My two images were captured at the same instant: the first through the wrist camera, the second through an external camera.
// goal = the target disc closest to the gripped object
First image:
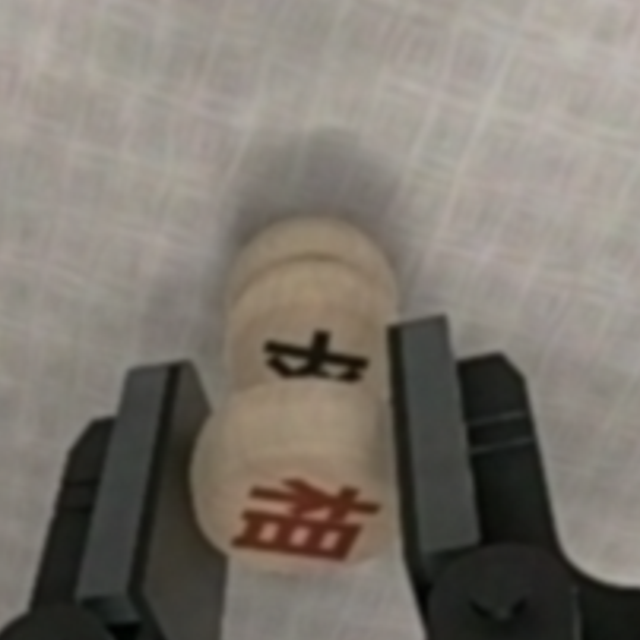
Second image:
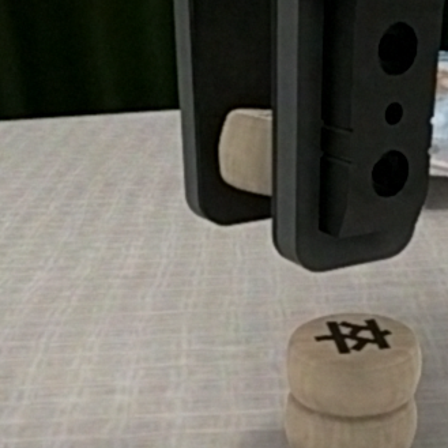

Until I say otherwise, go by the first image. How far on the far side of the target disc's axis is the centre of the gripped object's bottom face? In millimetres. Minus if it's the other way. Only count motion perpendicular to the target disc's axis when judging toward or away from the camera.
-10.8
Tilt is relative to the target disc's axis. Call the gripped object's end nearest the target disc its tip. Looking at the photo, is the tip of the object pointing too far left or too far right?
It's pointing too far left.
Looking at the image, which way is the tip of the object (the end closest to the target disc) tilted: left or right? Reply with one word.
left
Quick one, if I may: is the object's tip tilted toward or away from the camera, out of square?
Toward
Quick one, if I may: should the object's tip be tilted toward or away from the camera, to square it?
Away
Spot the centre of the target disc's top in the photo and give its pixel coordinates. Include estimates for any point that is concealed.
[312, 371]
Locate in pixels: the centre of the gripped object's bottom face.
[303, 441]
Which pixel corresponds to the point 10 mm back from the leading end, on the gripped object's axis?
[306, 513]
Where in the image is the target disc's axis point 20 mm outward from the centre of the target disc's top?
[305, 469]
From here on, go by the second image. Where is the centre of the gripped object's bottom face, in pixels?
[292, 189]
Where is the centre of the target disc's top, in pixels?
[353, 335]
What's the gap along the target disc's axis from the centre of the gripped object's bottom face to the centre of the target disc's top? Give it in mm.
27.5 mm
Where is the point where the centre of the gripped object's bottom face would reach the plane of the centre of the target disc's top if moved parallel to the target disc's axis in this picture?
[295, 344]
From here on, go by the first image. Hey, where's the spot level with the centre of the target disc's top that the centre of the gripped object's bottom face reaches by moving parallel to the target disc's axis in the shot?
[314, 305]
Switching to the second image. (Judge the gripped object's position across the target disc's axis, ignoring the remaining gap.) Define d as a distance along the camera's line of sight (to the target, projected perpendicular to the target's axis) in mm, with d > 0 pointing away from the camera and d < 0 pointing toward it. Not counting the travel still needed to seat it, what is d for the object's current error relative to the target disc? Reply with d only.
-3.5
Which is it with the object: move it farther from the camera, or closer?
Move it farther from the camera, 3.5 mm.
